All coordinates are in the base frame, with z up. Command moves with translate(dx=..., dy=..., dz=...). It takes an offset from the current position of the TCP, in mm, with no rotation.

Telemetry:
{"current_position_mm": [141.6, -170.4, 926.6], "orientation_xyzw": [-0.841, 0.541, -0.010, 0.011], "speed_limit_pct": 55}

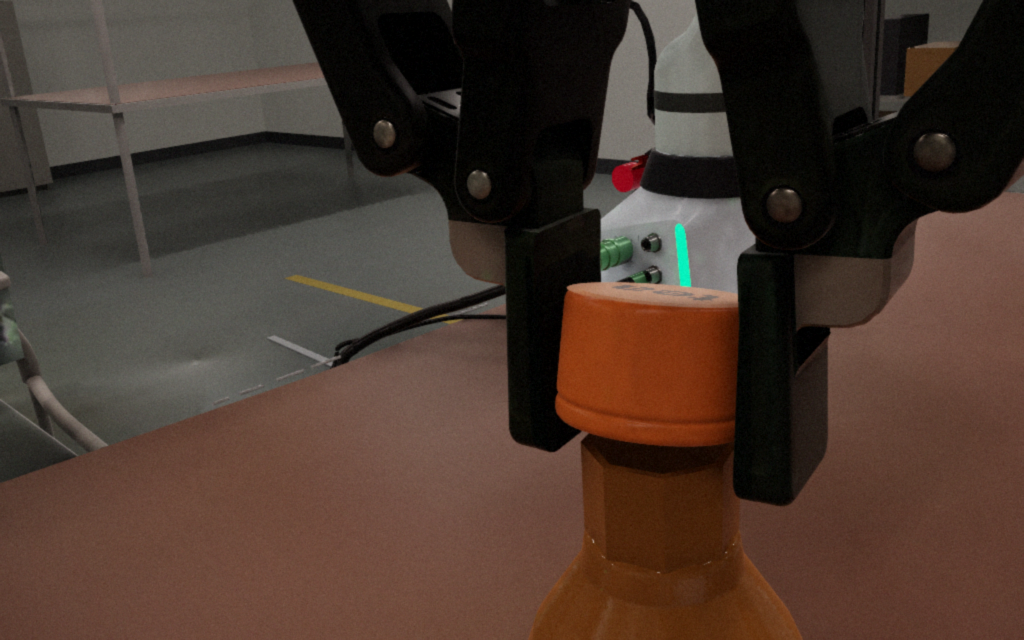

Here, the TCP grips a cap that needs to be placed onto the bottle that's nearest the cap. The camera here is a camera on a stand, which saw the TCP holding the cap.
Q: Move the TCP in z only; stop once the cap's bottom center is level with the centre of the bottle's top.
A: translate(dx=0.0, dy=0.0, dz=-4.5)
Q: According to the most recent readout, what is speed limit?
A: 55%
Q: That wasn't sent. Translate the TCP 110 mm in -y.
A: translate(dx=0.0, dy=-110.0, dz=0.0)
